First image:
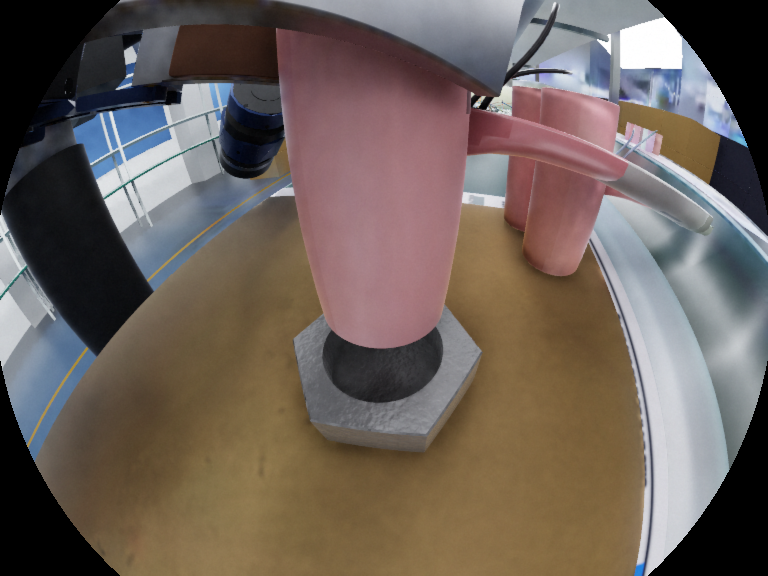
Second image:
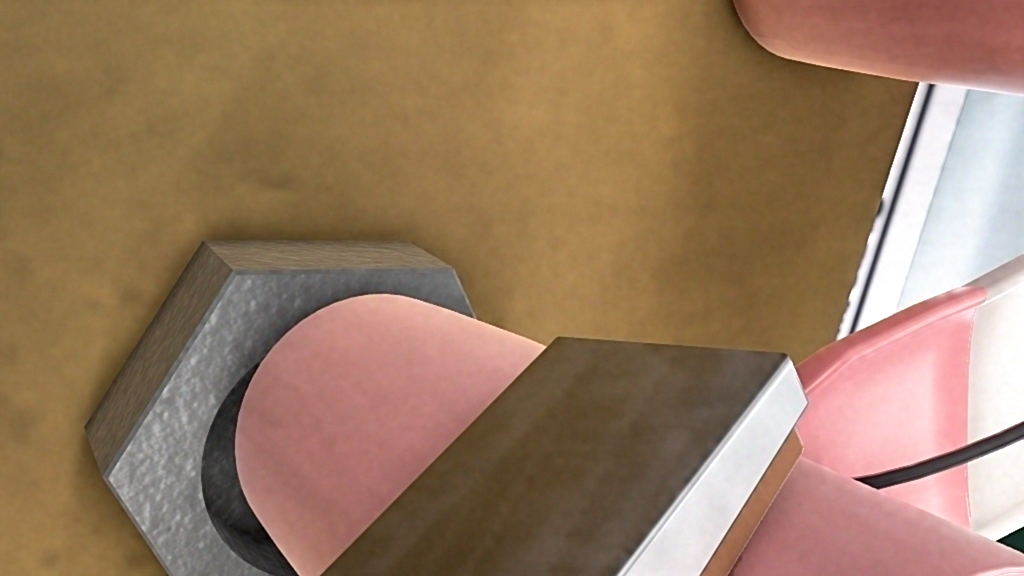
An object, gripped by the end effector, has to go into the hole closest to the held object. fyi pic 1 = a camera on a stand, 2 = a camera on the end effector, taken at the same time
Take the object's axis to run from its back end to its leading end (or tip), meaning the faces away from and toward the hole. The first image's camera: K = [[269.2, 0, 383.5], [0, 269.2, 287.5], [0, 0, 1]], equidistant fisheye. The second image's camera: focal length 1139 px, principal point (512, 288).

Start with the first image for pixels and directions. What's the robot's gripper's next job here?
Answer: Swing the object's back end 4° left and 2° to the near side, pivoting on its leading end. Shift the object 2.3 mm left and 8.2 mm to the near side. Then push it straight in.
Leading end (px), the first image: (382, 304)
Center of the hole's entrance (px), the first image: (381, 347)
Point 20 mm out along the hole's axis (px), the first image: (374, 300)
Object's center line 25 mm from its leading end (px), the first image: (380, 228)
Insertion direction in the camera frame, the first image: [0.09, 0.75, 0.66]
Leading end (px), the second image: (367, 426)
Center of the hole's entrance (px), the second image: (337, 457)
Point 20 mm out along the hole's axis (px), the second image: (388, 517)
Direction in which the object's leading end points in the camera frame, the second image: [-0.51, -0.19, 0.84]
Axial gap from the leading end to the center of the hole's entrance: 10.4 mm
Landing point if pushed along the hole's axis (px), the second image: (341, 400)
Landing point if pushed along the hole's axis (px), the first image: (385, 326)
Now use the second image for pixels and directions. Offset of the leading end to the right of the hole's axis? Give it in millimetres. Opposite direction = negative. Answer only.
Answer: +1.0
